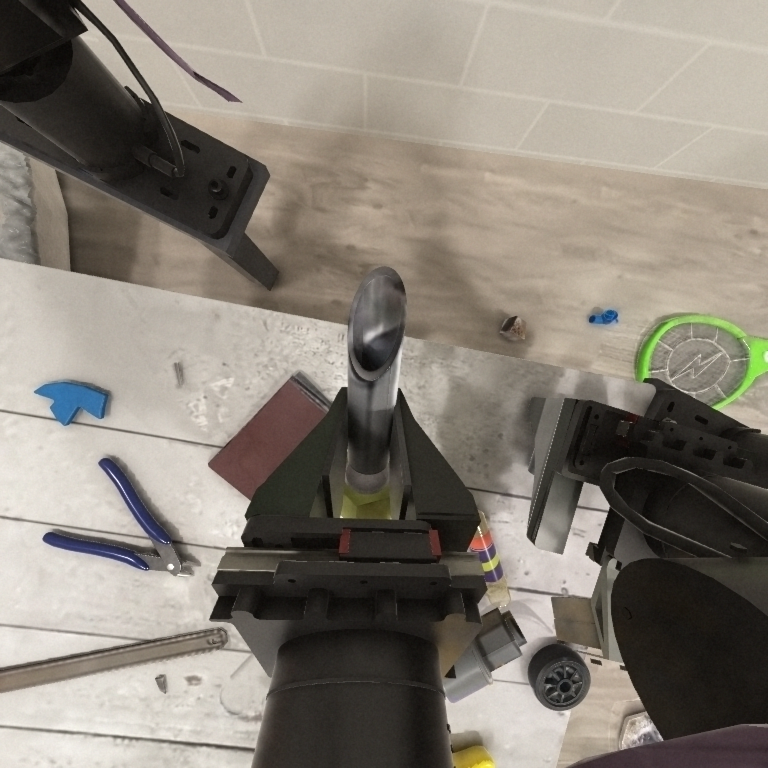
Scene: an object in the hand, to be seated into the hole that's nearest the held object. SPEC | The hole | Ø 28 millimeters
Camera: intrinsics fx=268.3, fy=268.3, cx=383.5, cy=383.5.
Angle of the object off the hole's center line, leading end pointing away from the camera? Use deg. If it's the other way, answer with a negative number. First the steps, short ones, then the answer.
If it were straight, the object would be seen about 37° from end-on
It's seen about 41° from end-on
Its tail end leans 41 - 37 = 4° away from the camera, so its leading end points towards the camera
Answer: -4

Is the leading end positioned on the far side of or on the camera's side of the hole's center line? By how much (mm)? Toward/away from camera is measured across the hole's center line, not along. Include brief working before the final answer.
Leading end at (368, 457), hole at (367, 472)
Gap along the axis ≈ 16.0 mm
Pushed straight in, it lands at (367, 472)
Its miss has a component of 0.1 px towards the camera
Scale that way ≈ 1.31 px/mm
Offset = 0.1 / 1.31 = 0.1 mm
Answer: 0.1 mm to the camera's side
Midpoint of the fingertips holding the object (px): (371, 405)
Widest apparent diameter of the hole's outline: 42 px
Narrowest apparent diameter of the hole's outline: 37 px
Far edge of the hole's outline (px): (368, 455)
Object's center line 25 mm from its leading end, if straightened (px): (370, 430)
